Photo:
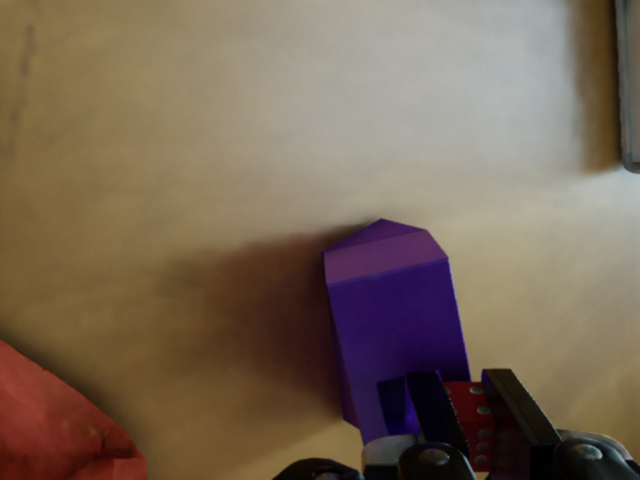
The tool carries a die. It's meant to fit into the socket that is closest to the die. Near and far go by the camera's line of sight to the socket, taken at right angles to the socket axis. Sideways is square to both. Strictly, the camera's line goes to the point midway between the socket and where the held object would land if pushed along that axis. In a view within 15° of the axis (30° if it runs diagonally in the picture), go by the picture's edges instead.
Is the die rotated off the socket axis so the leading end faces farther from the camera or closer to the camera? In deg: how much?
11 deg closer
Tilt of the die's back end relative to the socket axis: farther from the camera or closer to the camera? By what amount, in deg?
11 deg farther
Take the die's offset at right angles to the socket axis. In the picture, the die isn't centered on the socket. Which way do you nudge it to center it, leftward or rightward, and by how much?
Leftward, 8.8 mm
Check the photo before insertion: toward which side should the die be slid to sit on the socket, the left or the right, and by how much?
The left, 8.8 mm
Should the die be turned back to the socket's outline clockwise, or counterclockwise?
counterclockwise
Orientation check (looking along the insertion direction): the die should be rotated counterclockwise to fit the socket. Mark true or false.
True
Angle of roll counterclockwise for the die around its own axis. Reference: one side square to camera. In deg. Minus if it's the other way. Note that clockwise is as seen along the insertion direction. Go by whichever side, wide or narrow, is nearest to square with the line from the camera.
-19
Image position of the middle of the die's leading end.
x=453, y=406
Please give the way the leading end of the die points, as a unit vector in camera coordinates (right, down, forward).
[-0.02, -0.41, 0.91]
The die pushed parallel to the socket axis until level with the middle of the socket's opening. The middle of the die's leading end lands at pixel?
x=450, y=399
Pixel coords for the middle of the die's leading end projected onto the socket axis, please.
x=415, y=411
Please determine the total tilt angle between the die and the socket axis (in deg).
12
